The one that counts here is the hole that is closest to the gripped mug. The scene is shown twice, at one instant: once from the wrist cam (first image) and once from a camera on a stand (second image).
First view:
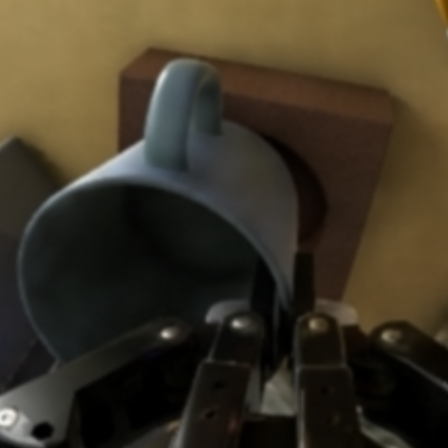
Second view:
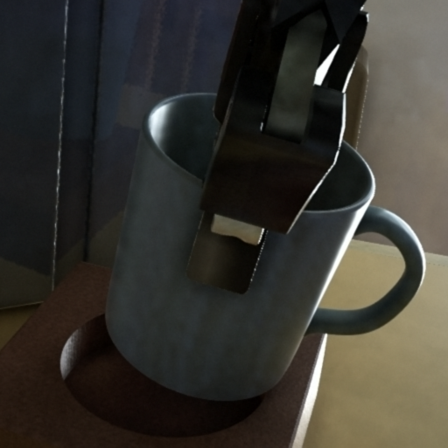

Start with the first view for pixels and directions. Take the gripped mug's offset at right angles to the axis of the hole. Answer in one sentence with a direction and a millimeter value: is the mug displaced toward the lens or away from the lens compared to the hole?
It is displaced 6.7 mm toward the lens.

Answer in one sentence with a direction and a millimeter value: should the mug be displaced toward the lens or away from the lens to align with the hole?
It should be displaced 6.7 mm away from the lens.

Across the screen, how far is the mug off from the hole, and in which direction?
12.5 mm to the left

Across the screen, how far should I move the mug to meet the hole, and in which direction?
12.5 mm to the right

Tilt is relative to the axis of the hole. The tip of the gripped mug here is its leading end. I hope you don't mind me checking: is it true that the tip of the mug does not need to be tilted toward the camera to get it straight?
No
